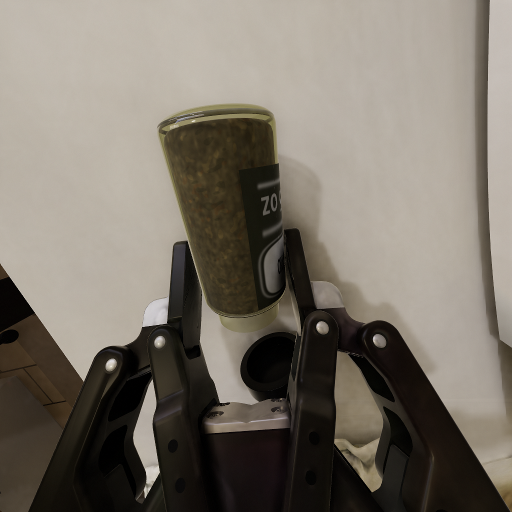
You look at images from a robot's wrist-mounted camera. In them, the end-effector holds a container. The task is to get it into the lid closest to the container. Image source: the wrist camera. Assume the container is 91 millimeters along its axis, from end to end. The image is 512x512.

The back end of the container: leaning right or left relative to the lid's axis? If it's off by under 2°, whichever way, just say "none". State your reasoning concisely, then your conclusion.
Leading end at [248, 308]
50 mm back along its center line: [234, 224]
If it were straight, that would be at [209, 228]
The difference has a component of 22.8 px right
At about 2.09 px/mm, that's 22.8 / 2.09 = 10.9 mm
Its back end leans asin(10.9 / 50) = 13° that way, so its leading end points left
So: right
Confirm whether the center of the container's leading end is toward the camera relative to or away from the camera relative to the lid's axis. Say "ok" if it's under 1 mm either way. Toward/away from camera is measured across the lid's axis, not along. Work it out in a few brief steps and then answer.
Leading end at [248, 308], lid at [271, 357]
Gap along the axis ≈ 40.5 mm
Pushed straight in, it lands at [273, 360]
Its miss has a component of 4.2 px toward the camera
Scale that way ≈ 1.2 px/mm
Offset = 4.2 / 1.2 = 3.5 mm
So: toward
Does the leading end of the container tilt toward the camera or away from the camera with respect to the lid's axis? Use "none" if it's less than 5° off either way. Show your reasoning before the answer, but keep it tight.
If it were straight, the container would be seen about 61° from end-on
It's seen about 49° from end-on
Its back end leans 61 - 49 = 12° toward the camera, so its leading end points away from the camera
So: away
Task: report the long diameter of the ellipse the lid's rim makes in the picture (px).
56 px
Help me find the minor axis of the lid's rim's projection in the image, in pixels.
41 px
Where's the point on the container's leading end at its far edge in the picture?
[241, 292]
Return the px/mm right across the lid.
1.6
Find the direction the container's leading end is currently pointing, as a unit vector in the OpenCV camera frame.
[0.12, 0.89, 0.44]
